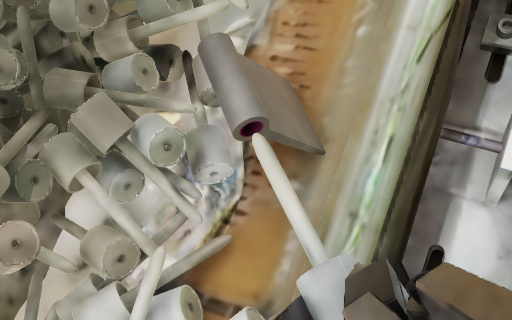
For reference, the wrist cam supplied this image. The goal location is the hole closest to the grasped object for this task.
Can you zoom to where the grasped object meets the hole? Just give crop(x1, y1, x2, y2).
crop(190, 70, 350, 230)
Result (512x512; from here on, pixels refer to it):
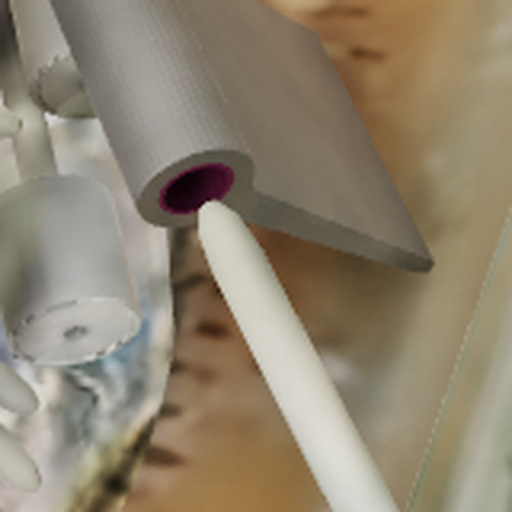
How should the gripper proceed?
Tilt the grasped object's tail end 2.9° left and 2.9° closer to the camera, pivoting on its leading end. Shift the grasped object 6.0 mm farther from the camera. Then push it straight in.
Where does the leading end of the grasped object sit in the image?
(208, 204)
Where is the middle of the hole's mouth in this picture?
(196, 189)
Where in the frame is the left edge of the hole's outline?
(164, 203)
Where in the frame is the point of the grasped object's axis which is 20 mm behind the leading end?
(285, 354)
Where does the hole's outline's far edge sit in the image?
(204, 206)
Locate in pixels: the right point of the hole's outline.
(228, 174)
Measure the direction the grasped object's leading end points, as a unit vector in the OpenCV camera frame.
[-0.40, -0.81, 0.43]
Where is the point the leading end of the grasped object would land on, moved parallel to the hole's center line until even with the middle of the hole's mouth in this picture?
(188, 161)
